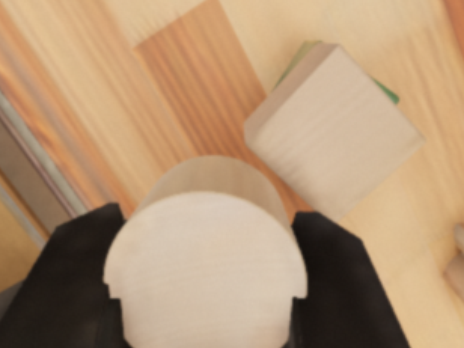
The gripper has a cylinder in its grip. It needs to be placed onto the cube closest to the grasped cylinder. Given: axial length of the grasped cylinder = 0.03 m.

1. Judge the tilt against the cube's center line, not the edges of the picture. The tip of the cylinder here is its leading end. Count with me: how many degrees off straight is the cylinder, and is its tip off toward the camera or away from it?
4.2 degrees, away from the camera.
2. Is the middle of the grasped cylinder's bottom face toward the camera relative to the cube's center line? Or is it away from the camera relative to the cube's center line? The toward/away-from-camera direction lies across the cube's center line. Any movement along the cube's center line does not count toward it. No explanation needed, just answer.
Away
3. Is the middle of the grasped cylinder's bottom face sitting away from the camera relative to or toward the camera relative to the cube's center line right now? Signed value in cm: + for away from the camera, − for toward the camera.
0.31
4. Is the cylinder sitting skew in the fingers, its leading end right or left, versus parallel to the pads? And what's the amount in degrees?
0.0°
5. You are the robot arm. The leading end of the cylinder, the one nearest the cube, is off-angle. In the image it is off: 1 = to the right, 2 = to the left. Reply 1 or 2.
2
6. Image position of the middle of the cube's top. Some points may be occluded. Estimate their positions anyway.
[336, 143]
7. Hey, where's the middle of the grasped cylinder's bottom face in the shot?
[213, 226]
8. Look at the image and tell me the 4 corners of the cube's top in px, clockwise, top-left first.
[340, 42], [430, 140], [332, 228], [243, 145]
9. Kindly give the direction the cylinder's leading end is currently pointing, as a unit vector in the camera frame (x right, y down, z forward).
[0.04, -0.35, 0.94]
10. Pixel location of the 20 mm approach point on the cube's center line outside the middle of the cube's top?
[356, 165]
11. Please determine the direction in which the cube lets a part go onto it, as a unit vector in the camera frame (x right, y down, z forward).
[0.04, -0.42, 0.91]
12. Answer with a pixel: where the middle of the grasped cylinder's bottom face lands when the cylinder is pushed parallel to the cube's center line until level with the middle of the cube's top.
[218, 192]
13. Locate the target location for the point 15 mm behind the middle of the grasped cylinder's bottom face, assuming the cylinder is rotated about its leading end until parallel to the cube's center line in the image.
[209, 260]
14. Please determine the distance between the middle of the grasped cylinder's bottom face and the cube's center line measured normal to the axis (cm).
2.92 cm
